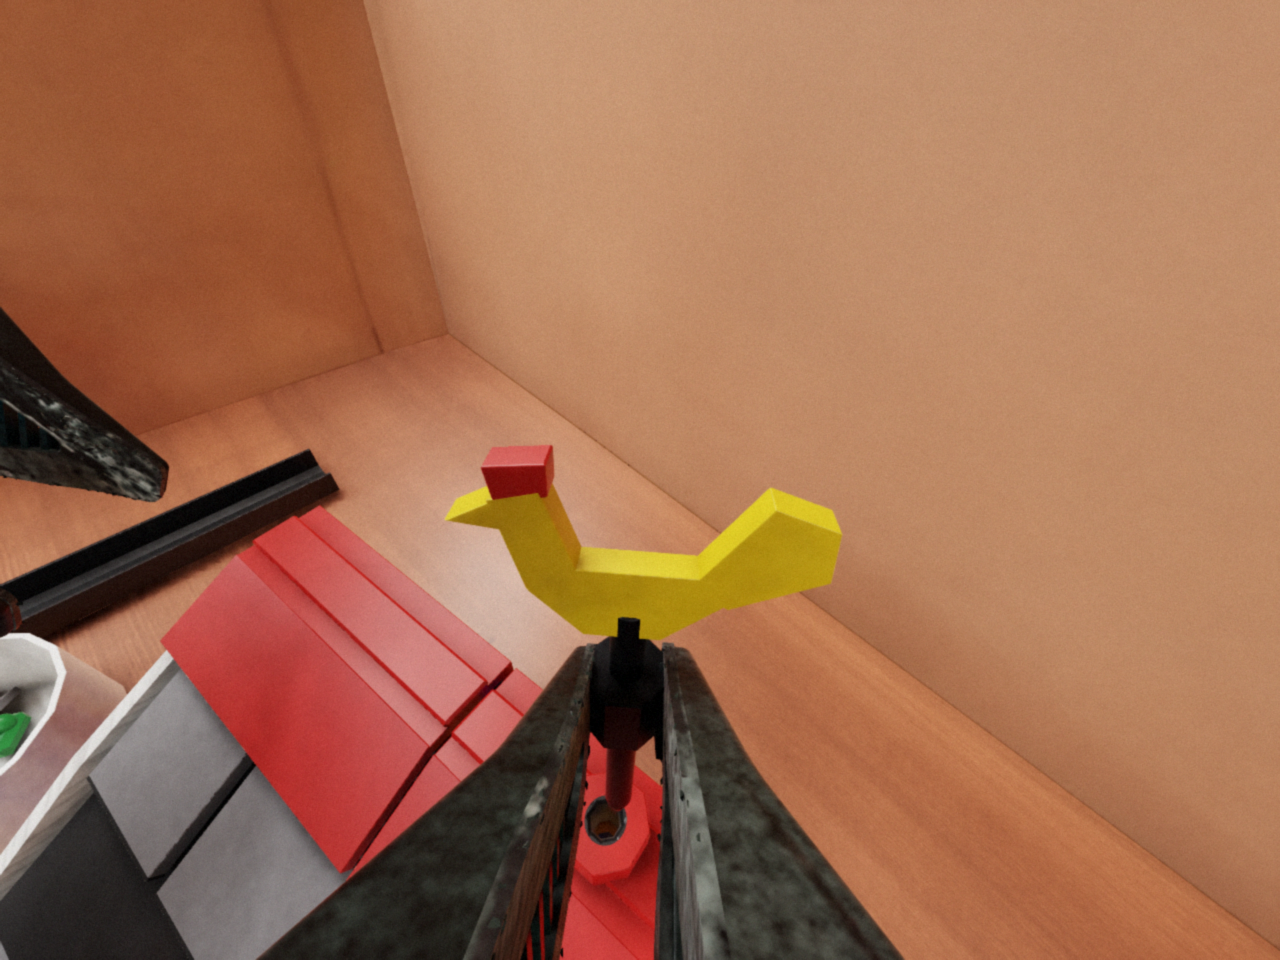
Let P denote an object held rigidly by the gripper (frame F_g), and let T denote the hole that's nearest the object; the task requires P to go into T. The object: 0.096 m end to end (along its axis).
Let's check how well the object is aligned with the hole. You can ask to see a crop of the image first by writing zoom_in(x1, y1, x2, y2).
zoom_in(530, 700, 680, 850)
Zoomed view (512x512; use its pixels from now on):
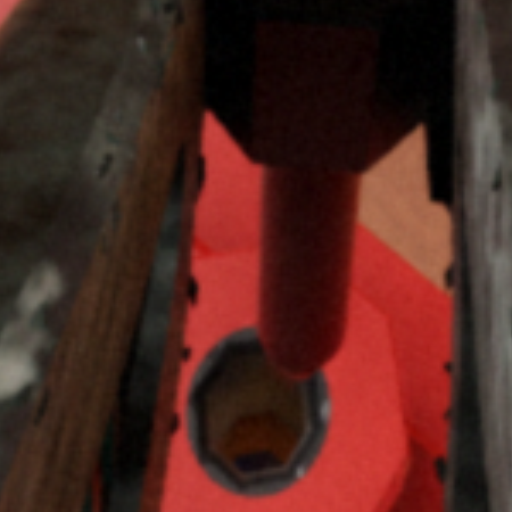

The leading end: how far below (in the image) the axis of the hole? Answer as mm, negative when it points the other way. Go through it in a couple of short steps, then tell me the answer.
Leading end at [299, 360], hole at [257, 408]
Gap along the axis ≈ 17.9 mm
Pushed straight in, it lands at [296, 418]
Its miss has a component of 9.5 px down in the image
Scale that way ≈ 15.74 px/mm
Offset = 9.5 / 15.74 = 0.6 mm
Final answer: +0.6

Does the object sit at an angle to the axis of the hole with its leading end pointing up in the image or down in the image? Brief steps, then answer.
Leading end at [299, 360]
30 mm back along its center line: [313, 135]
If it were straight, that would be at [307, 227]
The difference has a component of 95.0 px up in the image
At about 19.24 px/mm, that's 95.0 / 19.24 = 4.9 mm
Its top leans asin(4.9 / 30) = 9° that way, so its leading end points down in the image
Final answer: Down

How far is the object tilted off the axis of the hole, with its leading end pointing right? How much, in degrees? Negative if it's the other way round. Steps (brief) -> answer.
Leading end at [299, 360]
30 mm back along its center line: [313, 135]
If it were straight, that would be at [307, 227]
The difference has a component of 4.5 px right
At about 17.6 px/mm, that's 4.5 / 17.6 = 0.3 mm
Its top leans asin(0.3 / 30) = 1° that way, so its leading end points left
Final answer: -1

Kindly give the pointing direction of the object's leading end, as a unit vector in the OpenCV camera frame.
[-0.05, 0.81, 0.58]
